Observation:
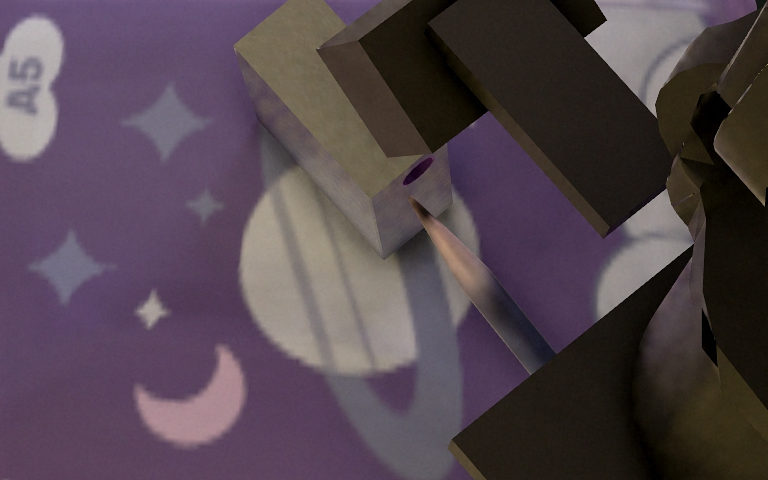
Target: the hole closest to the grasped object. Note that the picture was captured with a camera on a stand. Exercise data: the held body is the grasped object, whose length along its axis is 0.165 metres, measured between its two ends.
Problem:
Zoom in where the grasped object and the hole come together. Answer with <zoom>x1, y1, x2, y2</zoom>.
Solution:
<zoom>330, 110, 540, 320</zoom>
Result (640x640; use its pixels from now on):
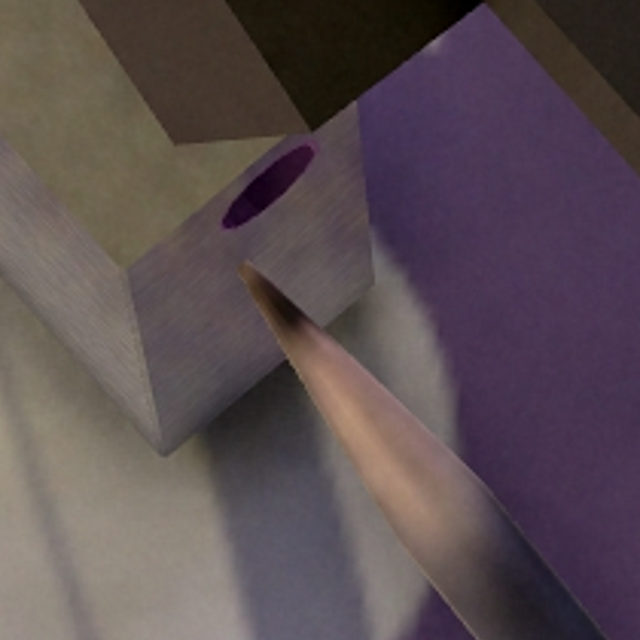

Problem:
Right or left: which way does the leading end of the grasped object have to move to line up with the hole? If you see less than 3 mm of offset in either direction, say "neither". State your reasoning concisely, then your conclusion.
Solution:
Leading end at [241, 264], hole at [269, 186]
Gap along the axis ≈ 3.2 mm
Pushed straight in, it lands at [211, 230]
Its miss has a component of 72.4 px left
Scale that way ≈ 14.45 px/mm
Offset = 72.4 / 14.45 = 5.0 mm
=> Right

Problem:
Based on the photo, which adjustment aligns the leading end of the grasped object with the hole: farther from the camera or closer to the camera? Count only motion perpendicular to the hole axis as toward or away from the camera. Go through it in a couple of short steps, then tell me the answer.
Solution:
Leading end at [241, 264], hole at [269, 186]
Gap along the axis ≈ 3.2 mm
Pushed straight in, it lands at [211, 230]
Its miss has a component of 6.4 px closer to the camera
Scale that way ≈ 3.54 px/mm
Offset = 6.4 / 3.54 = 1.8 mm
=> Farther

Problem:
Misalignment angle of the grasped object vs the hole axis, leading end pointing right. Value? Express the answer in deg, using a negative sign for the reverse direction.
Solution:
3

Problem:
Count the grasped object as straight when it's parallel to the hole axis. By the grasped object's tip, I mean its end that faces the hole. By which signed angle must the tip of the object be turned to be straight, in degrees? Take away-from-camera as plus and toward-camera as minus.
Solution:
+11°

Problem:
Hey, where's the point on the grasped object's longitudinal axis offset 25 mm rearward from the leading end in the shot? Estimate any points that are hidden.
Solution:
[468, 546]

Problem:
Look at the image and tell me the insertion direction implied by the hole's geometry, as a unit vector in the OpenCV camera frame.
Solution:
[-0.65, -0.73, 0.23]

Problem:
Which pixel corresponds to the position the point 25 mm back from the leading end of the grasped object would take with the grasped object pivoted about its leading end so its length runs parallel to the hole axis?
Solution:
[479, 528]
